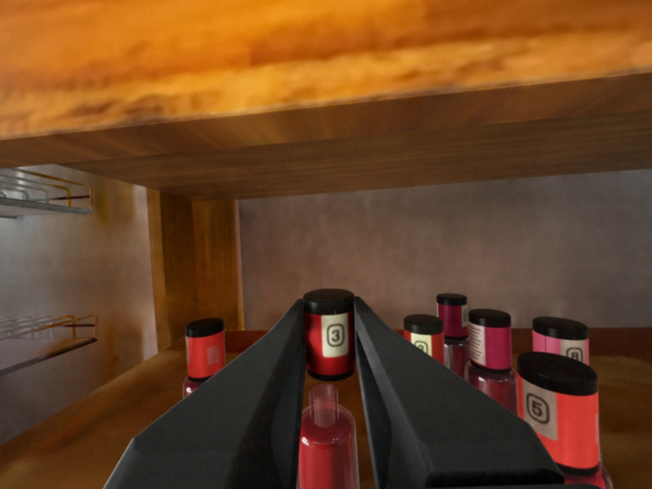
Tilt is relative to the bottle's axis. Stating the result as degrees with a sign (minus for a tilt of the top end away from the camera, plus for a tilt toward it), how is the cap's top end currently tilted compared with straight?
+3°
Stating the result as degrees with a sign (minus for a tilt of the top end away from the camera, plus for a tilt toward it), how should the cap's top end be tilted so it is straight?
-3°
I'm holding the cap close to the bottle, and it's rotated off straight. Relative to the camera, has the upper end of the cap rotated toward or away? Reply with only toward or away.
toward
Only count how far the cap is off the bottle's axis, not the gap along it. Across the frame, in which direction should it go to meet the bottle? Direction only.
left
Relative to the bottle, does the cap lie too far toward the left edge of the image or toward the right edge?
It lies too far toward the right edge.
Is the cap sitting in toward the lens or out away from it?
in
